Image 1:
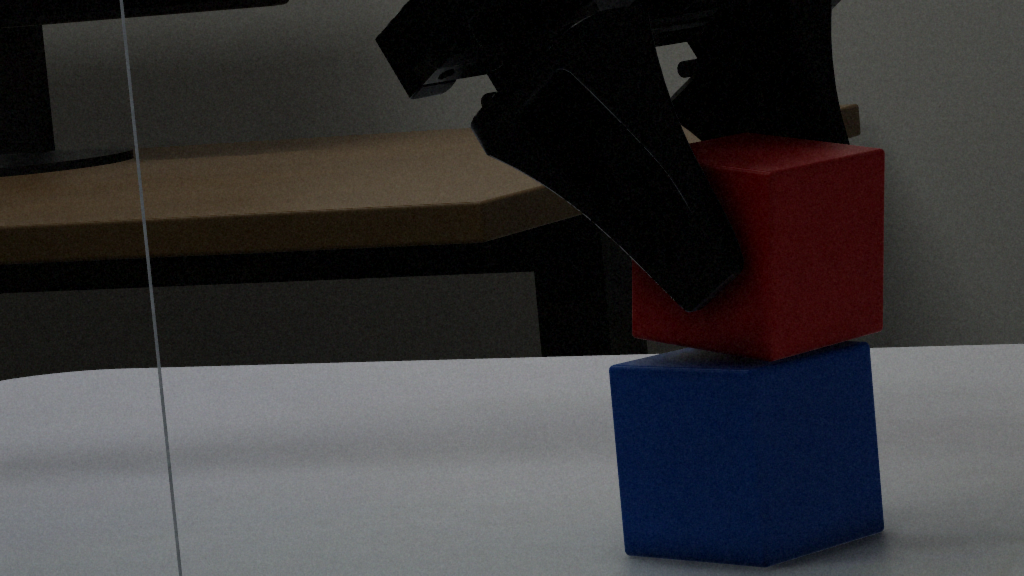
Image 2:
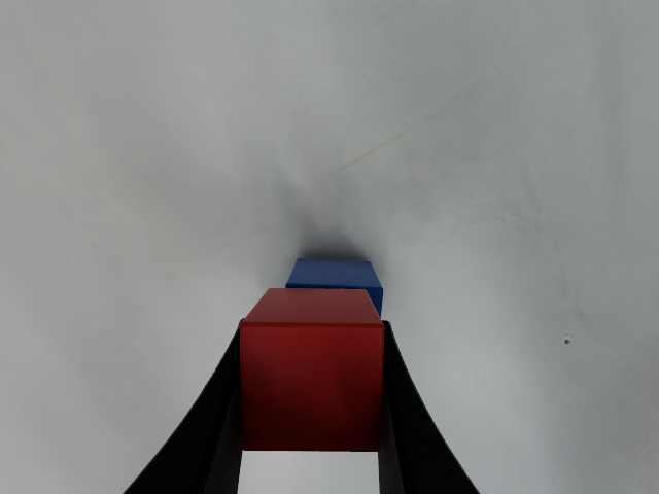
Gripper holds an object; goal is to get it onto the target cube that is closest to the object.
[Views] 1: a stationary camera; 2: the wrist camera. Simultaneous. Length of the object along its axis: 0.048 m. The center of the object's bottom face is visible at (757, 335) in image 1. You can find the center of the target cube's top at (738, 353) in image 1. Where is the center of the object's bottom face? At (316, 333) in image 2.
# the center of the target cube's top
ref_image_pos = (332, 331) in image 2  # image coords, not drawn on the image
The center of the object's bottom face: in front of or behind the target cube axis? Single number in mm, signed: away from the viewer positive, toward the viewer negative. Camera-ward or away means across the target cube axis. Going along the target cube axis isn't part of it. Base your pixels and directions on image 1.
5.7

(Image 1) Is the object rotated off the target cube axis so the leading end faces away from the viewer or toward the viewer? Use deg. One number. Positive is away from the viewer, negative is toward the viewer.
5.0

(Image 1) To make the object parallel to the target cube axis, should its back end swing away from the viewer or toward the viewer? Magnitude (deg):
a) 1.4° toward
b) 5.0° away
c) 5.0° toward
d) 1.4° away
b

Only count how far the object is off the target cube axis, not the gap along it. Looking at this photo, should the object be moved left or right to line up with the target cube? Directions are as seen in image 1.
It should be moved left.

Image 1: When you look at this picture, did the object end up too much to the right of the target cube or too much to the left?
right

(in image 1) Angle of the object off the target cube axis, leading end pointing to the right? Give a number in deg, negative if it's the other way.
-4.8

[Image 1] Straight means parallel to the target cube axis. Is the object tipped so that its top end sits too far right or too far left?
right

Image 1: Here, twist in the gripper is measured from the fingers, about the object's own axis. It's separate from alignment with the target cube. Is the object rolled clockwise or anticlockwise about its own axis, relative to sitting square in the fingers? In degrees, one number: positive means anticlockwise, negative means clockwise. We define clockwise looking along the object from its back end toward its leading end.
1.0

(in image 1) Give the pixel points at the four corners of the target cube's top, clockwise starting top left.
(605, 365), (728, 336), (872, 340), (749, 370)

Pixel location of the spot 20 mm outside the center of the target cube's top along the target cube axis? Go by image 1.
(732, 276)

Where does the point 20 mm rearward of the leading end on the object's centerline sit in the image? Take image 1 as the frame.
(758, 259)

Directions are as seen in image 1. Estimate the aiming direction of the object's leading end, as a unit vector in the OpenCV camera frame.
[0.01, 0.98, 0.20]

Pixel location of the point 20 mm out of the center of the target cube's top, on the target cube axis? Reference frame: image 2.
(332, 353)

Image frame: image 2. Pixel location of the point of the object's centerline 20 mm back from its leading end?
(315, 351)

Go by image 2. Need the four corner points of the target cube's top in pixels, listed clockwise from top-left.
(284, 283), (384, 288), (376, 375), (283, 370)

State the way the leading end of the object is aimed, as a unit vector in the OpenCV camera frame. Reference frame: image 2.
[-0.01, -0.11, 0.99]

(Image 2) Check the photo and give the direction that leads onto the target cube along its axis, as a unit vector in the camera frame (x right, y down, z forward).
[0.01, -0.23, 0.97]

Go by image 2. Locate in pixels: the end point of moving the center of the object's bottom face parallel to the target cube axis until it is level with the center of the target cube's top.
(317, 329)

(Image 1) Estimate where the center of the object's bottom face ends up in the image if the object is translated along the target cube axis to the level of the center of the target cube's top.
(759, 348)

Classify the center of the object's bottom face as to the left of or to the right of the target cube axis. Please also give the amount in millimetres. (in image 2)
7.8 mm left
